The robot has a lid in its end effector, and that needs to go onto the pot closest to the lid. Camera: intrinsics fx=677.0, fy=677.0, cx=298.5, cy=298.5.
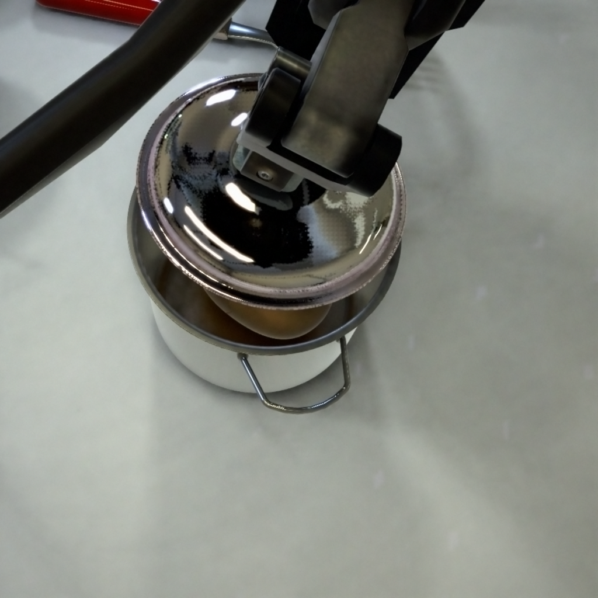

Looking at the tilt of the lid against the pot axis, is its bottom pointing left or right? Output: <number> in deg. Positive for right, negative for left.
-5
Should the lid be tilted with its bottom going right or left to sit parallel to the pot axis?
Right
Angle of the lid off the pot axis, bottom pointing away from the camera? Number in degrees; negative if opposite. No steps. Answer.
-2
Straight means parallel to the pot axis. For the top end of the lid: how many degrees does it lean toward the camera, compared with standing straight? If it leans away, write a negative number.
-2°
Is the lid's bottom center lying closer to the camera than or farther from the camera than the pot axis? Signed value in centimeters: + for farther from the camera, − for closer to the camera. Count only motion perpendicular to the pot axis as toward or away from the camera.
+1.30
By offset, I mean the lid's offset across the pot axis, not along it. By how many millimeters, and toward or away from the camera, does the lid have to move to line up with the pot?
13.0 mm toward the camera.
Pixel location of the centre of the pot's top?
[267, 223]
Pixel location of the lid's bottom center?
[276, 183]
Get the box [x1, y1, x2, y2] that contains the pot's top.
[126, 110, 400, 354]
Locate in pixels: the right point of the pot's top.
[402, 245]
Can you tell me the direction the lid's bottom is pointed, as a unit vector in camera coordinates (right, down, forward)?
[-0.20, 0.38, 0.90]
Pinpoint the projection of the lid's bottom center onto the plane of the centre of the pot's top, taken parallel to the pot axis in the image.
[275, 192]
